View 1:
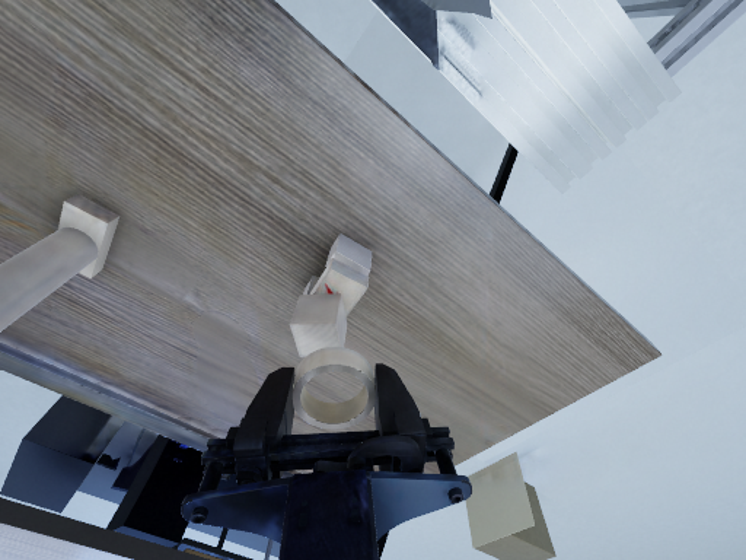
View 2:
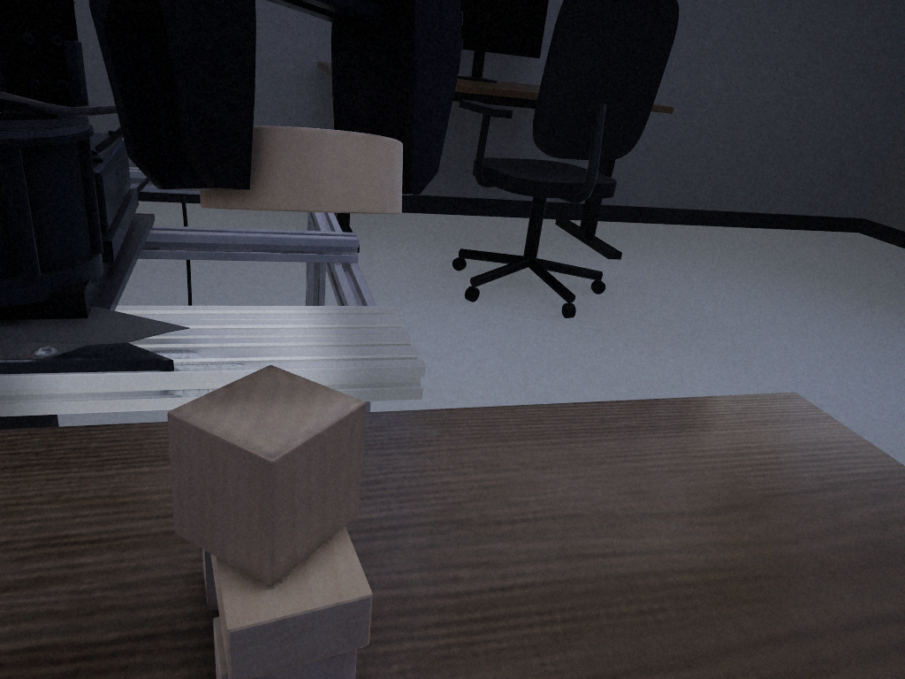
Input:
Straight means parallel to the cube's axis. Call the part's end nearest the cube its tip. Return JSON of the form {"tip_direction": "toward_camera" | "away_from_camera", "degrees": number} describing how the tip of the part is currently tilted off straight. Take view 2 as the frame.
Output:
{"tip_direction": "toward_camera", "degrees": 13}

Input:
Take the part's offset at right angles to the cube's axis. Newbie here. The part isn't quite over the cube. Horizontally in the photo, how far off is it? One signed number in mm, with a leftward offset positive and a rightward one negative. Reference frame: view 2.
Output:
-6.4 mm

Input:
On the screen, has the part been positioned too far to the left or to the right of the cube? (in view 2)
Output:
It has been positioned too far to the right.

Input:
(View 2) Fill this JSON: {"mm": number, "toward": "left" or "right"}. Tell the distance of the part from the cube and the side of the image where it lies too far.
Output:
{"mm": 6.4, "toward": "right"}

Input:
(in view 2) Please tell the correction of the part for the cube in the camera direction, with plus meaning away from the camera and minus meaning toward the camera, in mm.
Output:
-18.2 mm

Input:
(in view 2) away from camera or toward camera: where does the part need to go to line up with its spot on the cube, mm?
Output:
toward camera, 18.2 mm

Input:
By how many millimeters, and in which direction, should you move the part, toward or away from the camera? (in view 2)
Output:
18.2 mm toward the camera
